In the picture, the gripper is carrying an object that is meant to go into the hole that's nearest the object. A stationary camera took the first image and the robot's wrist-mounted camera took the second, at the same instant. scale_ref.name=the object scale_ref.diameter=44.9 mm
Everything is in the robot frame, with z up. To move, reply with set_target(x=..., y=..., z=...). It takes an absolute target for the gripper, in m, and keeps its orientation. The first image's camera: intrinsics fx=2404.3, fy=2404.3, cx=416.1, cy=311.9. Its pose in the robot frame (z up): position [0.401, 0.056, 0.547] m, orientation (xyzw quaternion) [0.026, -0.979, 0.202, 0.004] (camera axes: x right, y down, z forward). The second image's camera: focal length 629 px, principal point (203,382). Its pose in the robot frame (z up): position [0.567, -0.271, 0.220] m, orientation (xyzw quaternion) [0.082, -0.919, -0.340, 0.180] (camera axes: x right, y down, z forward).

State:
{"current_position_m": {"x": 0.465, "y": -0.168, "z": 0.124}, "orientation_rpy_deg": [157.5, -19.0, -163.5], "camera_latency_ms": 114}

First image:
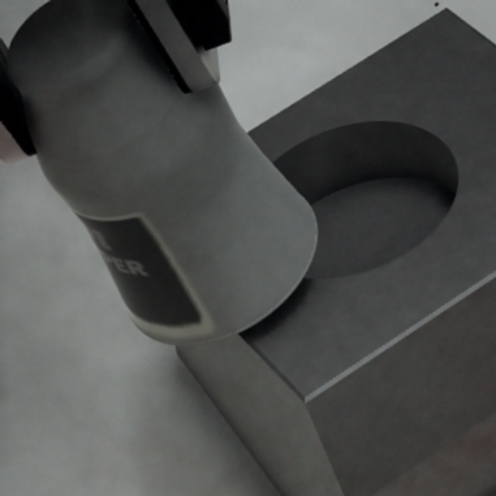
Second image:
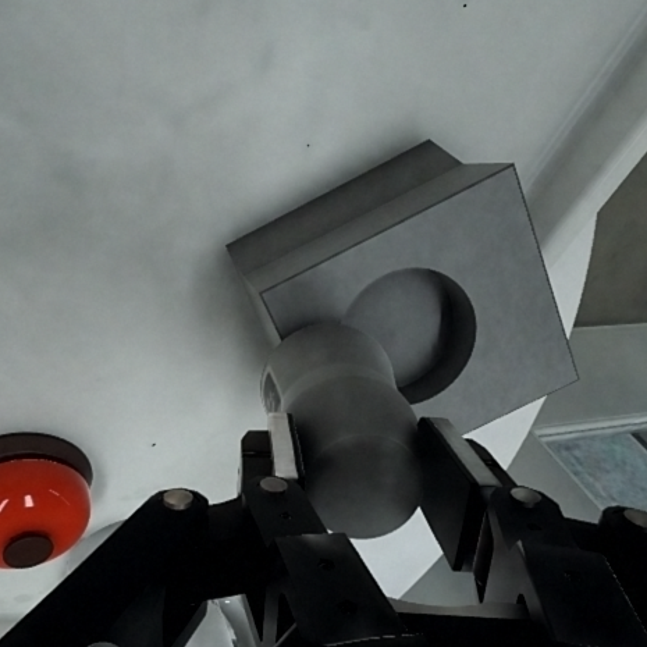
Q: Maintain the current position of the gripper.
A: set_target(x=0.465, y=-0.168, z=0.124)
